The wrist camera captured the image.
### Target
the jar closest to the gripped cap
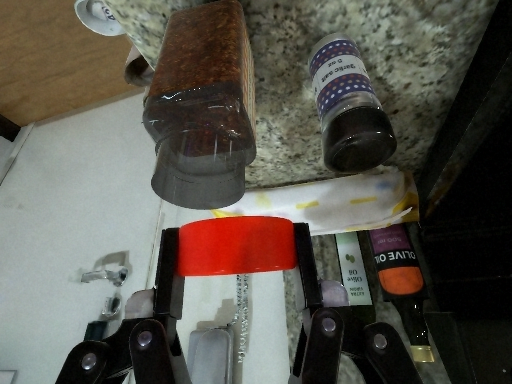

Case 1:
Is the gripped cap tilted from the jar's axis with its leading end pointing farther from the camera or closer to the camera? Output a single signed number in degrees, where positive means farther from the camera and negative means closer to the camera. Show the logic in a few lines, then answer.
Leading end at (237, 226)
20 mm back along its center line: (238, 268)
If it were straight, that would be at (236, 266)
The difference has a component of 2.5 px farther from the camera
At about 0.55 px/mm, that's 2.5 / 0.55 = 4.5 mm
Its tail end leans asin(4.5 / 20) = 13° that way, so its leading end points closer to the camera
=> -13
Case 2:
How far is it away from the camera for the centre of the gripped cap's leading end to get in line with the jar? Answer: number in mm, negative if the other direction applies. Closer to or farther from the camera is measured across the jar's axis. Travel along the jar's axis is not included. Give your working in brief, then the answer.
Leading end at (237, 226), jar at (199, 190)
Gap along the axis ≈ 22.5 mm
Pushed straight on, it lands at (237, 188)
Its miss has a component of 4.3 px closer to the camera
Scale that way ≈ 0.93 px/mm
Offset = 4.3 / 0.93 = 4.6 mm
=> 4.6
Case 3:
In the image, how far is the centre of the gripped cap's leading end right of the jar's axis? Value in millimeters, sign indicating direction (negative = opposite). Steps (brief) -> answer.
Leading end at (237, 226), jar at (199, 190)
Gap along the axis ≈ 22.5 mm
Pushed straight on, it lands at (237, 188)
Its miss has a component of 37.9 px right
Scale that way ≈ 1.84 px/mm
Offset = 37.9 / 1.84 = 20.6 mm
=> 20.6
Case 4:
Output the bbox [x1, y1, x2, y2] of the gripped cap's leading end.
[179, 215, 292, 233]
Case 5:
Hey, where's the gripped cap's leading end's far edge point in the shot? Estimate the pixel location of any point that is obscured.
(232, 233)
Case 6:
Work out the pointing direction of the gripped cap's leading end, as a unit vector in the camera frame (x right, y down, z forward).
[-0.05, -0.96, 0.28]
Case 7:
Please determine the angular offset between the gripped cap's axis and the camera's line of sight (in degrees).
81°
